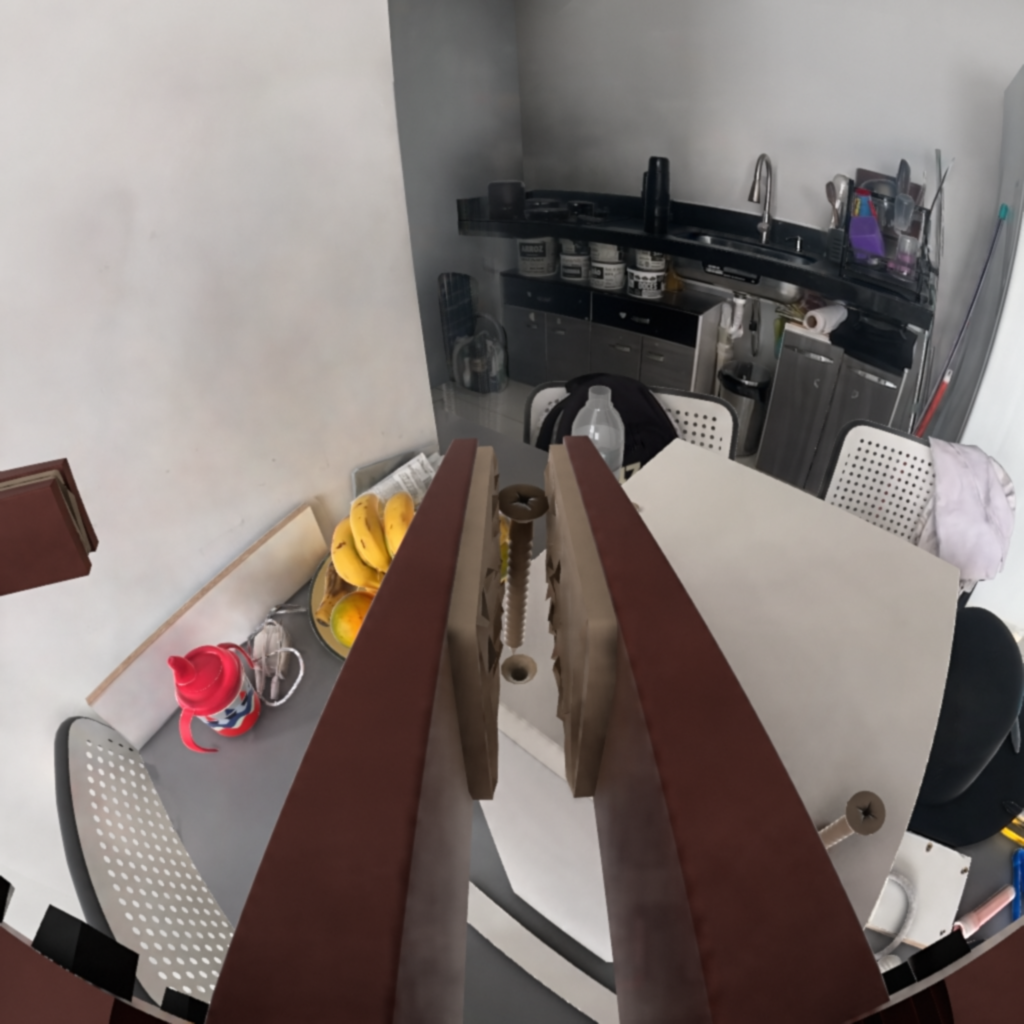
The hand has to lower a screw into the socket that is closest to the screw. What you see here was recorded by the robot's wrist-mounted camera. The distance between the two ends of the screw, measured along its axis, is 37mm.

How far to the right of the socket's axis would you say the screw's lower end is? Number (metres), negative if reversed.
-0.0009
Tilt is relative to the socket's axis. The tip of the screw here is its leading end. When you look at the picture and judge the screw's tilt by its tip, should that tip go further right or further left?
The tip should go further right.
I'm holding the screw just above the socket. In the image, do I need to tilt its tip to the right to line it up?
Yes
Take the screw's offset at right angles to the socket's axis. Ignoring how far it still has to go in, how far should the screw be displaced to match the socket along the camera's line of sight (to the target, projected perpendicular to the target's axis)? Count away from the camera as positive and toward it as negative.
+5.1 mm
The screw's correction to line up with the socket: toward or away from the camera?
Away
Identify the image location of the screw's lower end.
[513, 654]
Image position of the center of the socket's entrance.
[519, 668]
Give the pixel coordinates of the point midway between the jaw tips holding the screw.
[522, 516]
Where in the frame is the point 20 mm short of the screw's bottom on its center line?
[517, 583]
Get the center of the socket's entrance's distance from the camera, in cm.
10.8 cm
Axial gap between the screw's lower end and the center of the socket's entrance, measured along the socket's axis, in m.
0.0130 m
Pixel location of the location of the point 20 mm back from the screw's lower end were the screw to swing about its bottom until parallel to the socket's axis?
[506, 582]
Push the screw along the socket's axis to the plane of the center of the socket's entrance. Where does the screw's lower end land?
[516, 689]
